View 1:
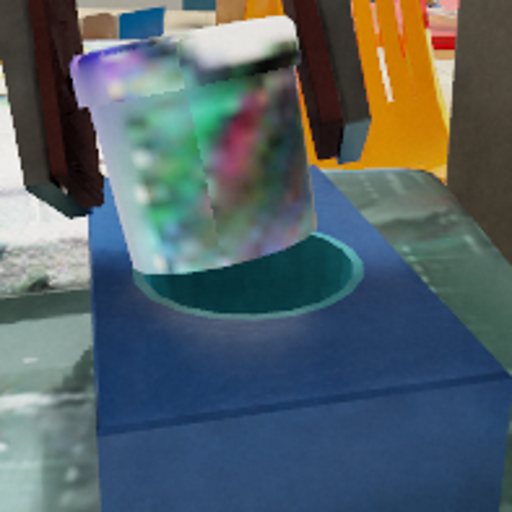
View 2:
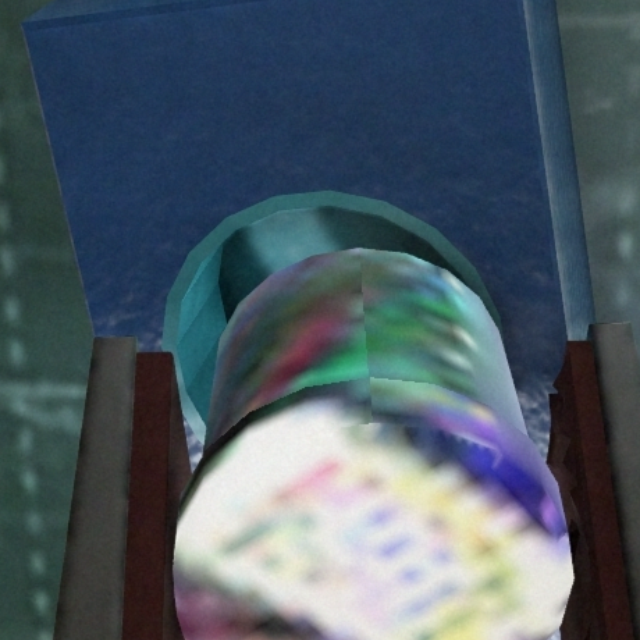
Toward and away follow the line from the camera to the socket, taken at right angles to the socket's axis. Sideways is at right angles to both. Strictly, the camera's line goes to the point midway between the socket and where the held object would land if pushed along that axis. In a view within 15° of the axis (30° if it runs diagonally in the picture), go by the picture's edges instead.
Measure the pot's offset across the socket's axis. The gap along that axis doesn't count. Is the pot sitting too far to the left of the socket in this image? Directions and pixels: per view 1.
Yes
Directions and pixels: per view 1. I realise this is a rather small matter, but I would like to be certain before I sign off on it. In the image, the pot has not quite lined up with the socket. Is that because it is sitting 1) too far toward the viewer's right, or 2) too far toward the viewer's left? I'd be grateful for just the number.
2
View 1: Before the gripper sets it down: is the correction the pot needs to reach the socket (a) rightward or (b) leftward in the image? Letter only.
a
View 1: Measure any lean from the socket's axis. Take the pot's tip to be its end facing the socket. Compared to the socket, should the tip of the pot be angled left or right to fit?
Left.
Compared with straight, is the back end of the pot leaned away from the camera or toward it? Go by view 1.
Away from the camera
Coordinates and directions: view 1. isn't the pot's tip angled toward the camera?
yes
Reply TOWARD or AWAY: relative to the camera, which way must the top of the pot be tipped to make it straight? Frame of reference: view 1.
TOWARD
